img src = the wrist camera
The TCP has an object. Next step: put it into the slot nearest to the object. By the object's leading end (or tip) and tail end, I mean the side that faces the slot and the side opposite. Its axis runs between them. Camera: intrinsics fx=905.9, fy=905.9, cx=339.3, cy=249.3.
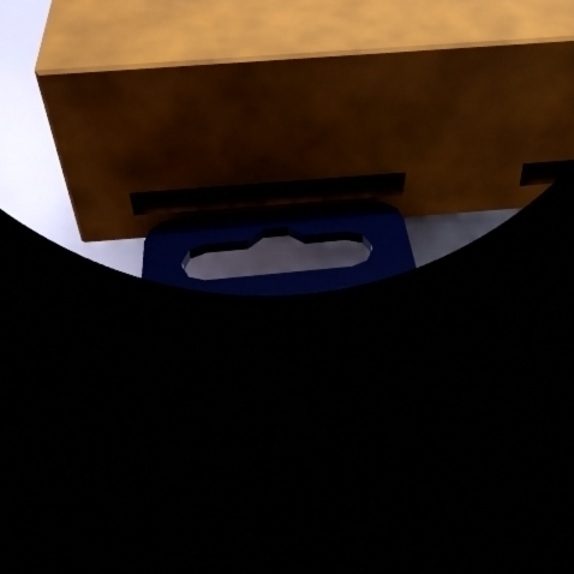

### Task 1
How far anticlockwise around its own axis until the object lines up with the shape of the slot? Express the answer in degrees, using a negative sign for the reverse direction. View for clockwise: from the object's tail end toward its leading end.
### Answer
-1
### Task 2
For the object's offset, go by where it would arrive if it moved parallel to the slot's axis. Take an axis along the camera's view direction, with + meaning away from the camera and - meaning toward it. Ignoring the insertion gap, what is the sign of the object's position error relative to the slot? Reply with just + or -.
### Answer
+
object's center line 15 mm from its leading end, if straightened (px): (279, 278)
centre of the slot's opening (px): (269, 194)
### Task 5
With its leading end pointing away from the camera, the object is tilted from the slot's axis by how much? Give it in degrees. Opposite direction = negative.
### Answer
+1
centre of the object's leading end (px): (273, 213)
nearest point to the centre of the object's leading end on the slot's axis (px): (270, 197)
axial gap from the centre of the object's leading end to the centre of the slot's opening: 0.9 mm
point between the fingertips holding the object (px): (282, 306)
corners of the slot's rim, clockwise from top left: (129, 193), (405, 172), (404, 194), (134, 215)
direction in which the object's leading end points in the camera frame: [-0.11, -0.67, 0.73]
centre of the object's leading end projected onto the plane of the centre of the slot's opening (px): (273, 210)
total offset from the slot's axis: 3.5 mm
